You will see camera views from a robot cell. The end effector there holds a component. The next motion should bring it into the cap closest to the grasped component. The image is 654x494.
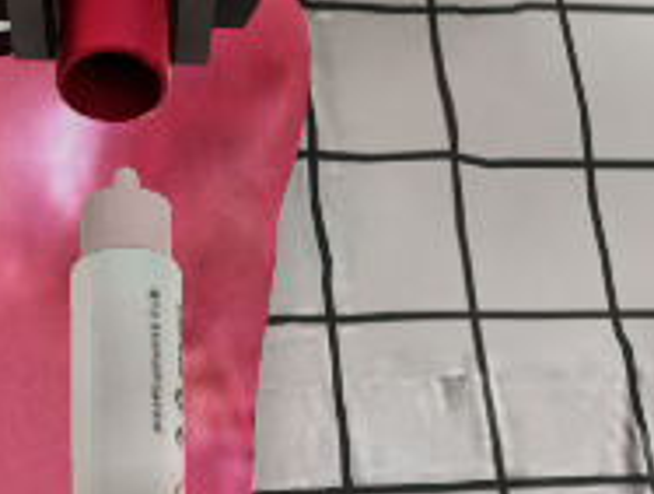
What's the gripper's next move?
Swing the component's back end 6.2° toward the camera, pivoting on its leading end. Move the component 1.8 mm left. Then guide it straight in.
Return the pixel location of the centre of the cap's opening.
[112, 87]
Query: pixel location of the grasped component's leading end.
[125, 168]
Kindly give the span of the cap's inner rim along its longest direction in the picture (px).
97
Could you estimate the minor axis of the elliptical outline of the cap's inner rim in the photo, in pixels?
67
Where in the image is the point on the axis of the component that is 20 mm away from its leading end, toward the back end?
[126, 303]
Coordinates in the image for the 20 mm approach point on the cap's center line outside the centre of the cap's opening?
[112, 209]
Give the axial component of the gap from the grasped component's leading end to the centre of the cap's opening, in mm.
13.4
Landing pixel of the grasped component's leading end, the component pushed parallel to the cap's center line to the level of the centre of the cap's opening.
[125, 88]
